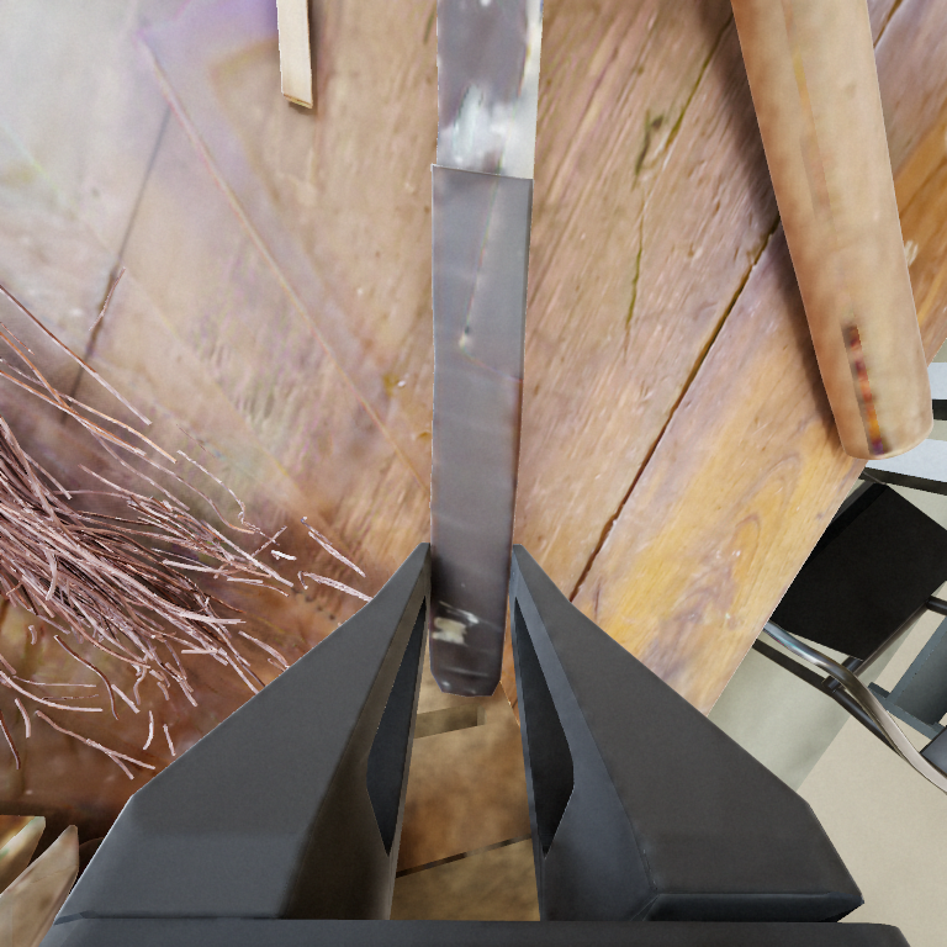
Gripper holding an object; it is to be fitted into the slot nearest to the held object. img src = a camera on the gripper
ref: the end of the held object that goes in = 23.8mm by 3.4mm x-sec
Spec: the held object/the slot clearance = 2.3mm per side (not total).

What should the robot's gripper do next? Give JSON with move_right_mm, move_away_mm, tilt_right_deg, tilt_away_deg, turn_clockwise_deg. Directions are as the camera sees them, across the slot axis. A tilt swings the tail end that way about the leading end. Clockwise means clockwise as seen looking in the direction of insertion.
{"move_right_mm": -6.5, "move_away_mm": -7.2, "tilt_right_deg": 0, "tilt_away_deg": 0, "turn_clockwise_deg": -24}
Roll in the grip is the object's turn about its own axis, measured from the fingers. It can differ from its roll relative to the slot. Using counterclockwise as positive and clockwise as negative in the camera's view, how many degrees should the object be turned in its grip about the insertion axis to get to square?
+10°
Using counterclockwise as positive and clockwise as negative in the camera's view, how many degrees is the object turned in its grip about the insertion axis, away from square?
-10°
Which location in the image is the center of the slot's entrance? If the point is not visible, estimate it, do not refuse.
(441, 720)
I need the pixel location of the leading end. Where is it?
(462, 693)
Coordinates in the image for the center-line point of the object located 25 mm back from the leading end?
(465, 626)
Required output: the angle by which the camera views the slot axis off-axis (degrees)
42
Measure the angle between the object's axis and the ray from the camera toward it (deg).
45
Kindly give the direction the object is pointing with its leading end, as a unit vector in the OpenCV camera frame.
[-0.04, 0.97, 0.25]
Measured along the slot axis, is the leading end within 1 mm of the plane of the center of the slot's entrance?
No
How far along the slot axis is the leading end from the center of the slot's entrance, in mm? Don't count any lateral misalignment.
3.0 mm
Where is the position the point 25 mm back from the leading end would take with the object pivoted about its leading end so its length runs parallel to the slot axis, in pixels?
(465, 626)
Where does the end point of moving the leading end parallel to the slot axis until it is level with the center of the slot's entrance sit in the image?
(462, 701)
